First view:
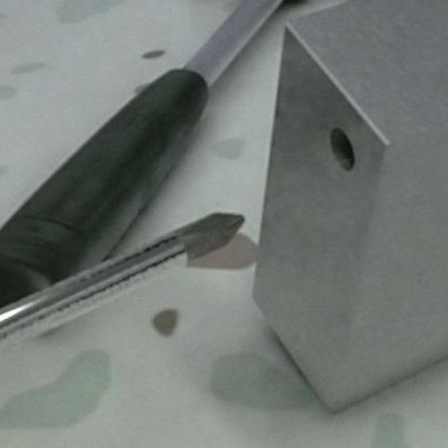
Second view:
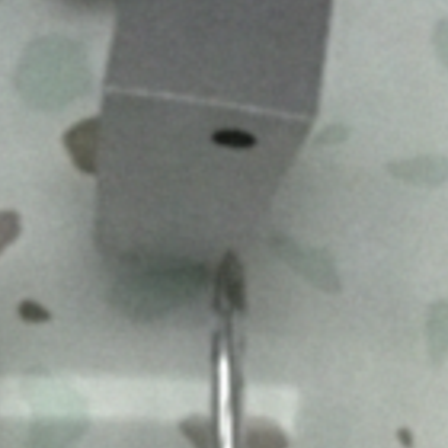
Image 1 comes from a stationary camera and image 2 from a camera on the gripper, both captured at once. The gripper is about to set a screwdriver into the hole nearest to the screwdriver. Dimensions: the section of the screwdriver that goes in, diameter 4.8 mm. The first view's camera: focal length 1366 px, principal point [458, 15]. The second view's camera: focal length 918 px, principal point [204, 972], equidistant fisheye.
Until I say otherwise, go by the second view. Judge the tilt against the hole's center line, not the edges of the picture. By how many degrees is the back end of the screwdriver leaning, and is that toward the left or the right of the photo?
5.9°, toward the right.
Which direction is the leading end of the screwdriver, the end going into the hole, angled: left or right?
left
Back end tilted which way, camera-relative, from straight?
Toward the camera.
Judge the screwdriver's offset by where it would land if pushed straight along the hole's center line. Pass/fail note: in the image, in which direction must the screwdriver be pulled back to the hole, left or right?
Left
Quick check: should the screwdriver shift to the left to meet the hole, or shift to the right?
It should shift to the left.
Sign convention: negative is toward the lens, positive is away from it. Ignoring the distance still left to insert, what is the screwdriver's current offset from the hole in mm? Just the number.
3.9
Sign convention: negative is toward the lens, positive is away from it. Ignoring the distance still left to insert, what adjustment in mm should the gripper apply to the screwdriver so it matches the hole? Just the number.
-3.9
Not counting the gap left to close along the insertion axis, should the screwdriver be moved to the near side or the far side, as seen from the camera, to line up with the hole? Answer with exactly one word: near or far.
near
